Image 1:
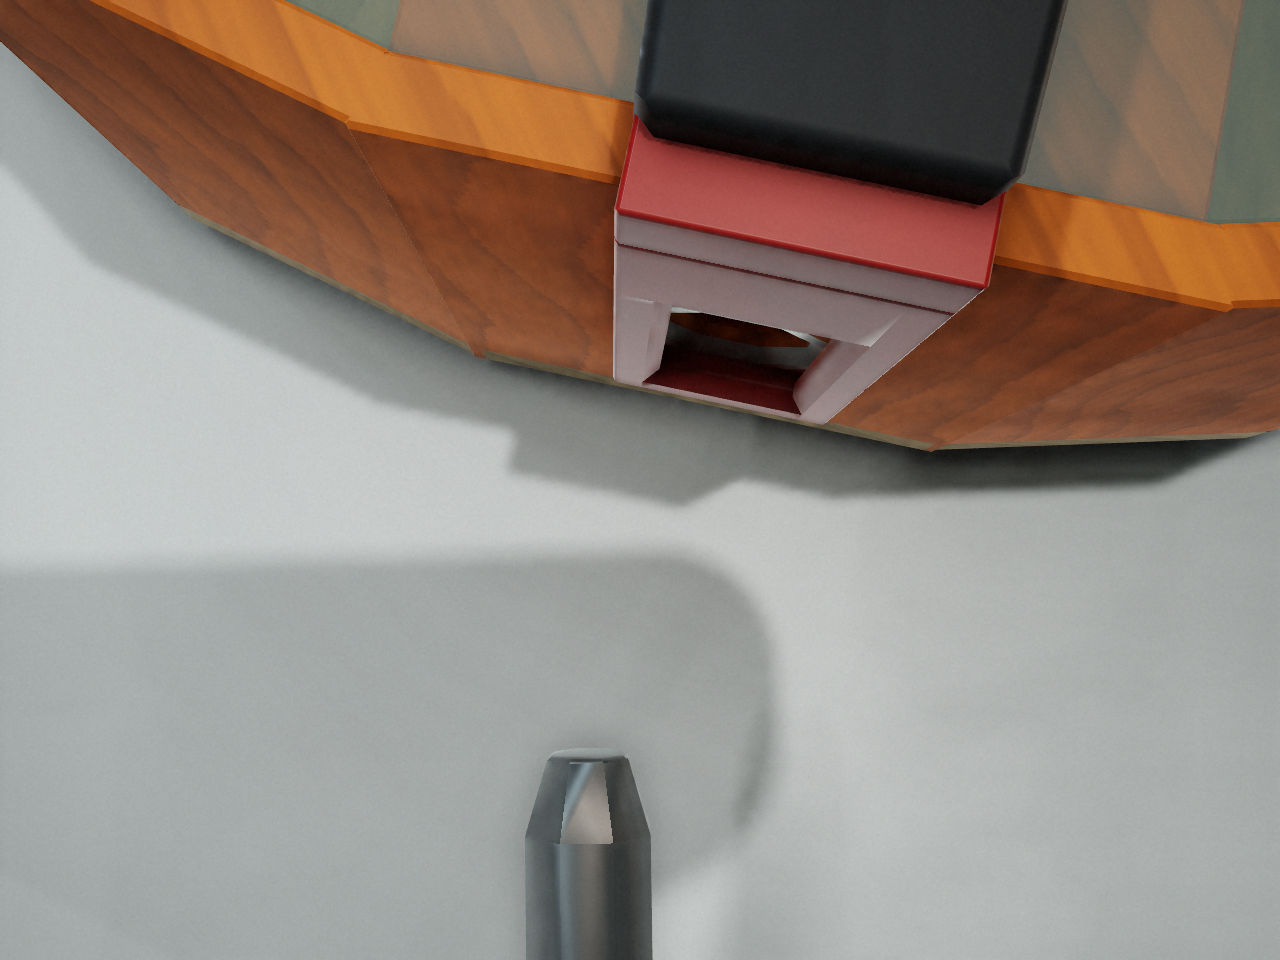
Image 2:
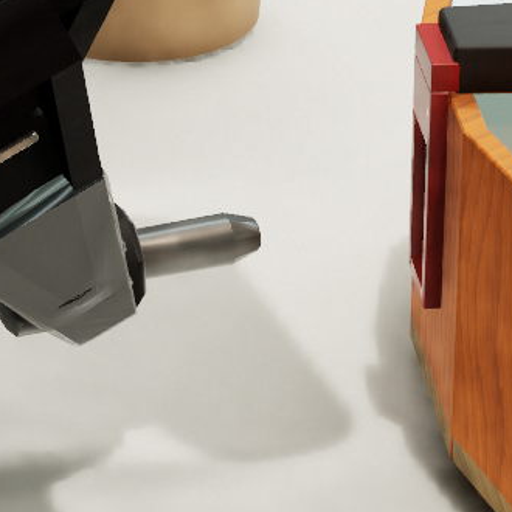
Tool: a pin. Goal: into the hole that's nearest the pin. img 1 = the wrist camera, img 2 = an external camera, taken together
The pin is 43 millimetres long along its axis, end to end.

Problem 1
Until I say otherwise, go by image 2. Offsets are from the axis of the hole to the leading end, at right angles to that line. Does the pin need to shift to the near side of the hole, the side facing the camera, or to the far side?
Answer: near
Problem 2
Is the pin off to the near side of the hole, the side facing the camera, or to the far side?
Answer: far
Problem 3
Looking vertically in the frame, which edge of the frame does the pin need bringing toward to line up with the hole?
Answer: The top edge
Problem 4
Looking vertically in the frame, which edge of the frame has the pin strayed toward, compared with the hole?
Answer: The bottom edge
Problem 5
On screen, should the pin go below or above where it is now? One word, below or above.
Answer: above
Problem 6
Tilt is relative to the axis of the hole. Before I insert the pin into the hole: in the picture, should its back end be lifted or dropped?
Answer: Lifted
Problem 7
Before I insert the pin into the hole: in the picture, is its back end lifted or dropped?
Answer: Dropped
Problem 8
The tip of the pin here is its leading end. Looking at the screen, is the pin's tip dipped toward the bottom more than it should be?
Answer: No
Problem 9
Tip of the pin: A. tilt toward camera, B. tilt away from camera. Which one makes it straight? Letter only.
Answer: A
